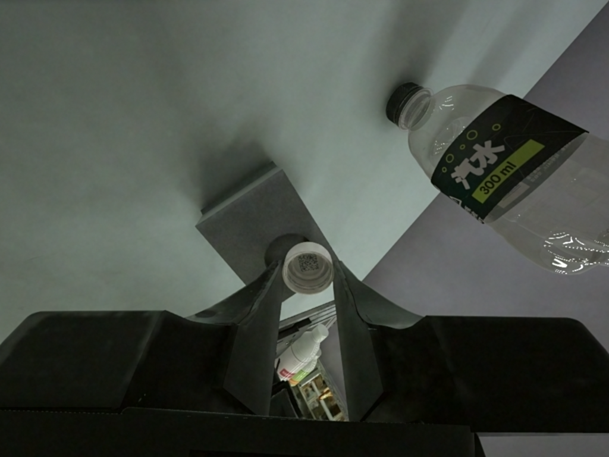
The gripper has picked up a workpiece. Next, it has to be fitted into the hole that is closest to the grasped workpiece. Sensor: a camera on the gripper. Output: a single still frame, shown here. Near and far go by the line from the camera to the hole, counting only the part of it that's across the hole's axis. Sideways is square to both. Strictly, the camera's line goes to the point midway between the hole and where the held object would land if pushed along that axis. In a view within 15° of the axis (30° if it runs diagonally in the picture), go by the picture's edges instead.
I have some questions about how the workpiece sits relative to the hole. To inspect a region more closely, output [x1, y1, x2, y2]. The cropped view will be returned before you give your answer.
[240, 200, 360, 320]
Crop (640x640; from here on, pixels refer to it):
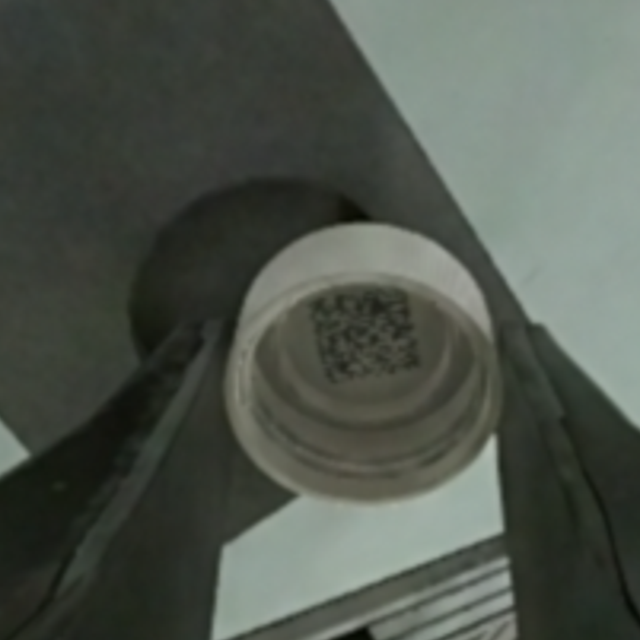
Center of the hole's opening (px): [266, 305]
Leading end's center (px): [365, 330]
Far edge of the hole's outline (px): [319, 410]
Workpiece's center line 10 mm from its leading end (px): [363, 375]
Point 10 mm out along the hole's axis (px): [281, 340]
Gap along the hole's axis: 9.2 mm
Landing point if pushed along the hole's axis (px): [347, 299]
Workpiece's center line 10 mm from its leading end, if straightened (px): [386, 368]
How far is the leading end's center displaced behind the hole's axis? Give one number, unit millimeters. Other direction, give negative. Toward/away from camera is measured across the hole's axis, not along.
4.2
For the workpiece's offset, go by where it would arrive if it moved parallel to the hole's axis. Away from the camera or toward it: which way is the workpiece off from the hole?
away
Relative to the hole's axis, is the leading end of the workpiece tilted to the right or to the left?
Right
